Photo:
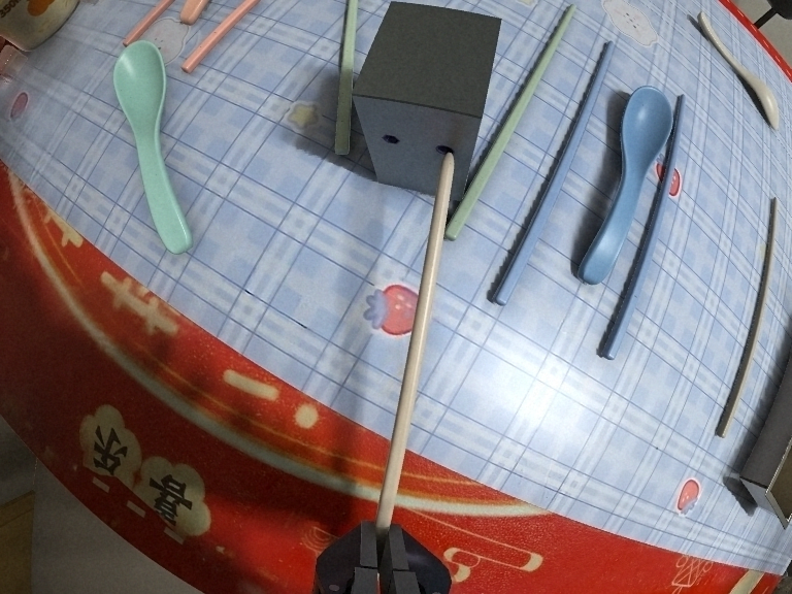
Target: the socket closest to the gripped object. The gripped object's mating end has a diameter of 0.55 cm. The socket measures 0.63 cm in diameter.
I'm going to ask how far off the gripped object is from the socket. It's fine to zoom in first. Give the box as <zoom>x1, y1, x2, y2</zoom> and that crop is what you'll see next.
<zoom>370, 120, 480, 230</zoom>
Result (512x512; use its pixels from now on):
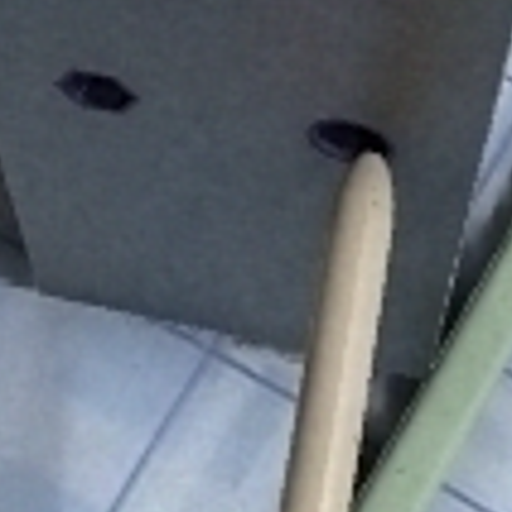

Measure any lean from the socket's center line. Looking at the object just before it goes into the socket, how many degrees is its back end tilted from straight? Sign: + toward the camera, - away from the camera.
-7°

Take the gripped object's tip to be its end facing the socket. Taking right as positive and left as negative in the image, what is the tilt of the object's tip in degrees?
-5°

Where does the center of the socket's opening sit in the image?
(351, 143)

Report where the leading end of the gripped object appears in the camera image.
(371, 152)

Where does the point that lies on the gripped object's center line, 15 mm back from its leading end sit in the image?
(344, 320)

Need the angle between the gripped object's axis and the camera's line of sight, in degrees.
69°

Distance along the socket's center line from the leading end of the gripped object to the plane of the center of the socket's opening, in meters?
0.0003 m

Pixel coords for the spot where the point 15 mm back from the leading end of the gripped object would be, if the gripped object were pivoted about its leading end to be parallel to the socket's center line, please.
(331, 309)

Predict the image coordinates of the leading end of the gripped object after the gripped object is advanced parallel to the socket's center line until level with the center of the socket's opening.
(372, 149)
